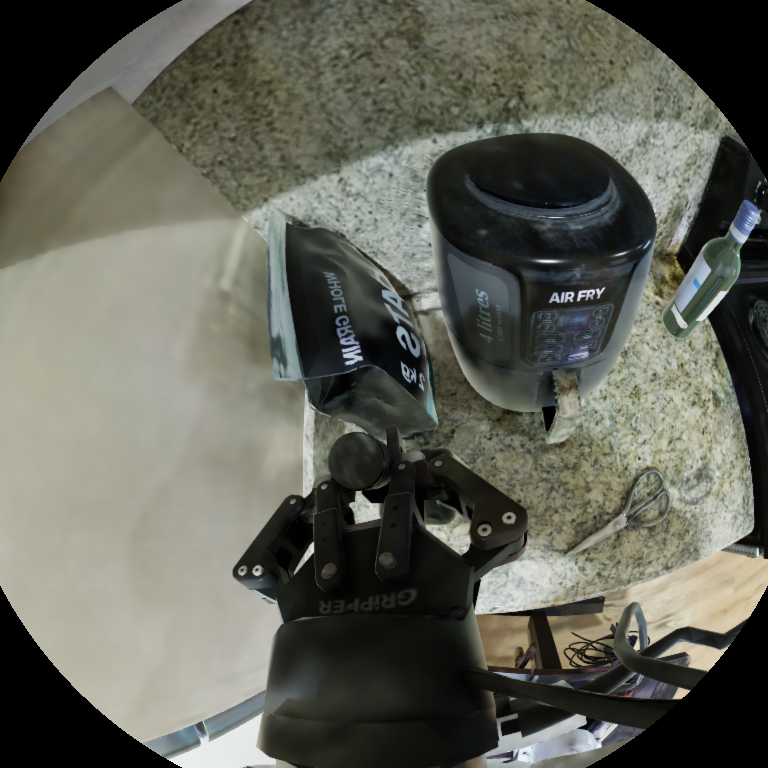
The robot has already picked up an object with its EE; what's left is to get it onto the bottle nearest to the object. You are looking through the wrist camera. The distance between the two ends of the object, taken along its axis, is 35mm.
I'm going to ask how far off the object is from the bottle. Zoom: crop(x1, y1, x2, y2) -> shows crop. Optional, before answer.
crop(290, 390, 420, 520)
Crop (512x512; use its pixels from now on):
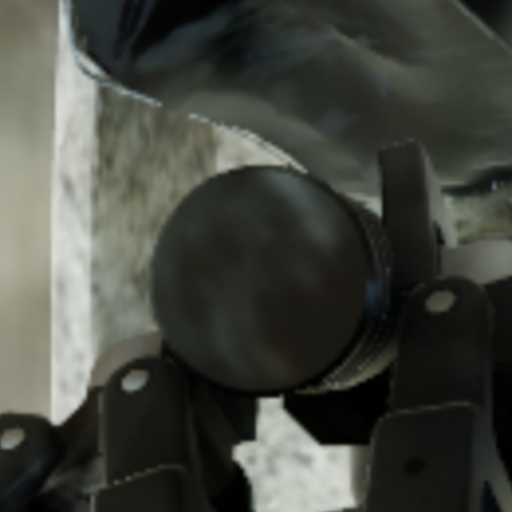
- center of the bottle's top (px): [344, 377]
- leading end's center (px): [322, 293]
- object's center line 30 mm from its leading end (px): [269, 281]
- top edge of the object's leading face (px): [335, 197]
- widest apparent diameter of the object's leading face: 193 px
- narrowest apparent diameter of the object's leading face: 189 px
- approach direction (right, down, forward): [0.36, 0.33, 0.87]
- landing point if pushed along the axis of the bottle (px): [359, 301]

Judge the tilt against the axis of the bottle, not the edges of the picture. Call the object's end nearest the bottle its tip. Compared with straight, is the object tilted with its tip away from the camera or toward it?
It's tilted with its tip away from the camera.

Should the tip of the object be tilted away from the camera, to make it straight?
No

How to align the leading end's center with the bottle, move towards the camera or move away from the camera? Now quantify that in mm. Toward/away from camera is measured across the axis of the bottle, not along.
away, 0.7 mm
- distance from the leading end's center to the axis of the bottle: 13.2 mm
